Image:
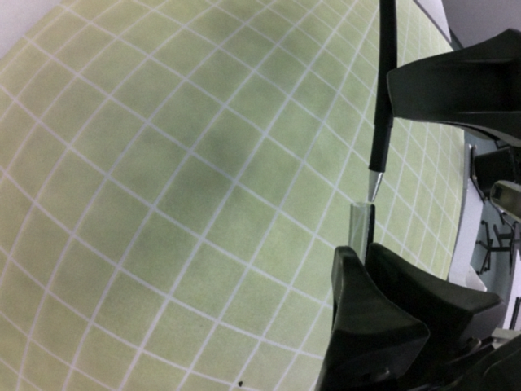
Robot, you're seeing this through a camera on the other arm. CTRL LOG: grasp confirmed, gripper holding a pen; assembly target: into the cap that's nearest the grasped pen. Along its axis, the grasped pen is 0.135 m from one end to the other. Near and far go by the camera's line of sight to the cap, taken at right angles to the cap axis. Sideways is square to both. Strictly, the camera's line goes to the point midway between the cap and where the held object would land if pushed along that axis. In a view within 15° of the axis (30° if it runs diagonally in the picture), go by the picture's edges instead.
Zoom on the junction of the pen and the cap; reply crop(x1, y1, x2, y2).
crop(320, 120, 420, 220)
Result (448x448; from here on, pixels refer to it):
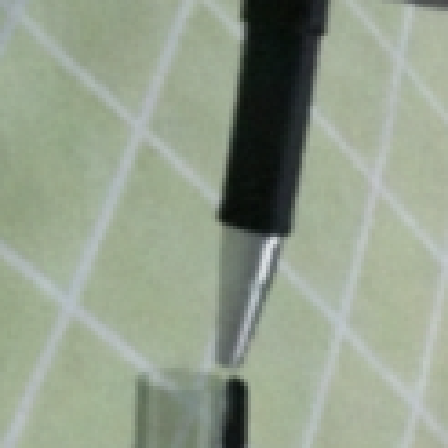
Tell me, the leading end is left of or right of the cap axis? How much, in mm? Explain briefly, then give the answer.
Leading end at [227, 364], cap at [180, 379]
Gap along the axis ≈ 0.7 mm
Pushed straight in, it lands at [226, 371]
Its miss has a component of 45.3 px right
Scale that way ≈ 9.02 px/mm
Offset = 45.3 / 9.02 = 5.0 mm
Final answer: 5.0 mm right
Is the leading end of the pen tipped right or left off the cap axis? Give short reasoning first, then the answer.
Leading end at [227, 364]
30 mm back along its center line: [275, 91]
If it were straight, that would be at [235, 87]
The difference has a component of 39.5 px right
At about 9.2 px/mm, that's 39.5 / 9.2 = 4.3 mm
Its back end leans asin(4.3 / 30) = 8° that way, so its leading end points left
Final answer: Left
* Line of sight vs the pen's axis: 75°
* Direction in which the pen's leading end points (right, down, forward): [-0.08, 0.95, 0.30]
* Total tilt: 9°
